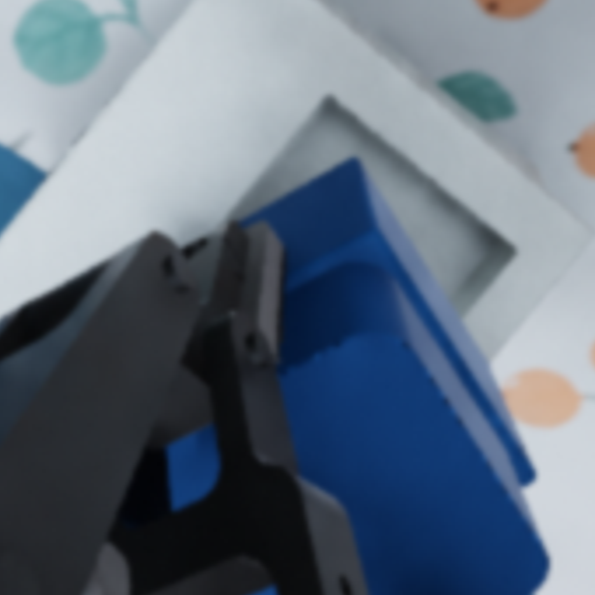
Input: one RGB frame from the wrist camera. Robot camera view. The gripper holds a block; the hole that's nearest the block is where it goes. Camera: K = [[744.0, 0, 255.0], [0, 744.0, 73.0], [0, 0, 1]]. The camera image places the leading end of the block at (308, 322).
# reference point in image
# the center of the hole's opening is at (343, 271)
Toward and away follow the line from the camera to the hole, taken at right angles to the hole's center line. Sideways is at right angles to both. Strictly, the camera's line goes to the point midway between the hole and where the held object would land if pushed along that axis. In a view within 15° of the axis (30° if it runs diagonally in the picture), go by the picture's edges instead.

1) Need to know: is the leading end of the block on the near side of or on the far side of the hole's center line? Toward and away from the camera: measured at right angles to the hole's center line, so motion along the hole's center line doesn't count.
far side
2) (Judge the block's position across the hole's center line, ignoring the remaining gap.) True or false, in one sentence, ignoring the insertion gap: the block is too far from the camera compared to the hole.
True, it is too far from the camera.
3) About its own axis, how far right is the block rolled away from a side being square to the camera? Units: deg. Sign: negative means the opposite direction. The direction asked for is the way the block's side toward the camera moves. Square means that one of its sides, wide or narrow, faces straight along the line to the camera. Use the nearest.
-28
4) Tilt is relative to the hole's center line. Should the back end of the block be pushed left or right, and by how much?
Right, 9°
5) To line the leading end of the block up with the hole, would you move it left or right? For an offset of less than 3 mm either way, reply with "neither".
right
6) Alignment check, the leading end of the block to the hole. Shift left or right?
right
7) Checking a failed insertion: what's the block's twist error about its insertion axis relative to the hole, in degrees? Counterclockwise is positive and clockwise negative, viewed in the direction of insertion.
-18°
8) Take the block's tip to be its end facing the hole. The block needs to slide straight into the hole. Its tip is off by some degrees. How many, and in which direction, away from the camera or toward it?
8 degrees, toward the camera.
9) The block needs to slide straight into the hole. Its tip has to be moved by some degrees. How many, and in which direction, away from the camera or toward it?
8 degrees, away from the camera.
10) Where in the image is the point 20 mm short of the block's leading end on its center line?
(312, 377)
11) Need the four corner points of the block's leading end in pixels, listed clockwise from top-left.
(125, 283), (355, 152), (488, 361), (266, 472)
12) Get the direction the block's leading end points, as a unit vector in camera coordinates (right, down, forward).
[0.03, -0.26, 0.97]
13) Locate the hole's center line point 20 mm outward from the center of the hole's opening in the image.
(360, 301)
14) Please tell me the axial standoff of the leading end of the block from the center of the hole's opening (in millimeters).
9
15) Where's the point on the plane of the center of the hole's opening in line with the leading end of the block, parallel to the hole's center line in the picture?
(303, 308)
